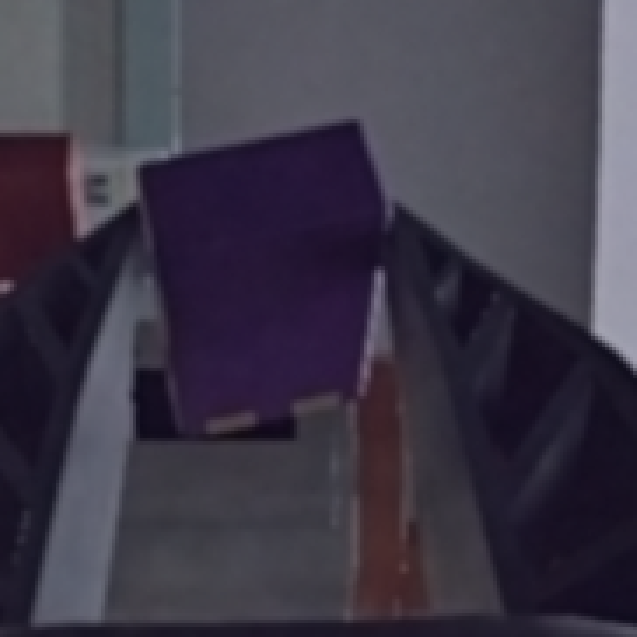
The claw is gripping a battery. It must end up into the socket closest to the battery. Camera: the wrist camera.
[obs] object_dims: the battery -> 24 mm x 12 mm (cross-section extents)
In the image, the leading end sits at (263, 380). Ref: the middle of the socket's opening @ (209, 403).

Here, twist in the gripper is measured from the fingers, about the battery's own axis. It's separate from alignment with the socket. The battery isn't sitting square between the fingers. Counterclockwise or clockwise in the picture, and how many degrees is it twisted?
Counterclockwise, 14°
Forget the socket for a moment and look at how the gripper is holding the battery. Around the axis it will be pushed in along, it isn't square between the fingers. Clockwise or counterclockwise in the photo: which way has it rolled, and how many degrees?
counterclockwise, 14 degrees
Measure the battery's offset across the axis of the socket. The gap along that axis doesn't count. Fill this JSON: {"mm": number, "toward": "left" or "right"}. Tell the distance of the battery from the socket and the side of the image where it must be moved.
{"mm": 7.4, "toward": "left"}
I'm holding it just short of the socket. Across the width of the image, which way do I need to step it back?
To the left.
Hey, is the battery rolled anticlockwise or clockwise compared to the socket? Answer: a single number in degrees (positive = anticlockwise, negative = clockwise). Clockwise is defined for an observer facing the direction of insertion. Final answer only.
13
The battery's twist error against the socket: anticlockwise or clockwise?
The twist error is anticlockwise.
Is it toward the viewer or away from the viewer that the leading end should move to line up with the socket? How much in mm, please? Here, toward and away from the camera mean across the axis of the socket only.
11.8 mm away
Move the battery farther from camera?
Yes
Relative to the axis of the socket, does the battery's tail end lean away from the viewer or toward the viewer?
toward
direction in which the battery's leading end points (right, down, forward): [-0.01, 0.57, 0.82]
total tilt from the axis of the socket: 12 degrees
